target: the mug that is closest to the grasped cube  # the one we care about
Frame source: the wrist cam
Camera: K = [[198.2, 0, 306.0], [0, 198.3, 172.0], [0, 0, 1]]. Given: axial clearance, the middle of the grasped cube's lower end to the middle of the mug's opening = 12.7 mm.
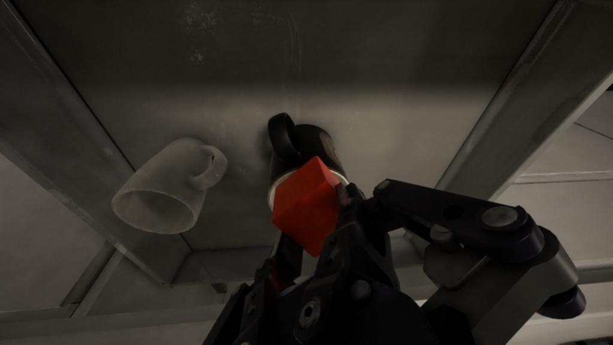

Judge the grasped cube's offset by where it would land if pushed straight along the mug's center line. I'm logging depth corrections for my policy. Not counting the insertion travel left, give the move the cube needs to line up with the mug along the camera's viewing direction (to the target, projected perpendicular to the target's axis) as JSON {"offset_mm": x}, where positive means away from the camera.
{"offset_mm": 29}
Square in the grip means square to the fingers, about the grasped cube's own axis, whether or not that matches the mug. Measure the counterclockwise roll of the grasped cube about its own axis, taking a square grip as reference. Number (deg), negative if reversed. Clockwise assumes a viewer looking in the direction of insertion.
-1
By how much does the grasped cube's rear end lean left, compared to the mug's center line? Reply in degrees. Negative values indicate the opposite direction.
-2
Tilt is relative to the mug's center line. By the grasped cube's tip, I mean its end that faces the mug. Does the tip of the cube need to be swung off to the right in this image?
Yes.
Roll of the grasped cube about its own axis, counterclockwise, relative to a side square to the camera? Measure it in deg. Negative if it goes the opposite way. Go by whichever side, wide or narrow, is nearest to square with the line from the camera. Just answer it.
27
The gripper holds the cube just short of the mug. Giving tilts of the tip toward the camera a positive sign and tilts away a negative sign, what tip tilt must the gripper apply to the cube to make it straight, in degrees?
+16°
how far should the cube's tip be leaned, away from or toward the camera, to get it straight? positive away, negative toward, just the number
-16°
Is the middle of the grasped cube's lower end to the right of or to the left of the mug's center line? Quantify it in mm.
4 mm right
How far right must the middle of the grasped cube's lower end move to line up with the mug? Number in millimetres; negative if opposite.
-4
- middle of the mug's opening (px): (309, 199)
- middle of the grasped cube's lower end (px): (312, 189)
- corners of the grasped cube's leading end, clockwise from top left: (274, 187), (316, 154), (348, 191), (308, 219)
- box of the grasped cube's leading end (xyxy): [274, 154, 348, 219]
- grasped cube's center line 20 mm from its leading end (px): (315, 201)
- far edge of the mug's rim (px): (313, 222)
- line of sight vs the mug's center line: 49 degrees
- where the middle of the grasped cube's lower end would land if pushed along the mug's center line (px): (310, 180)
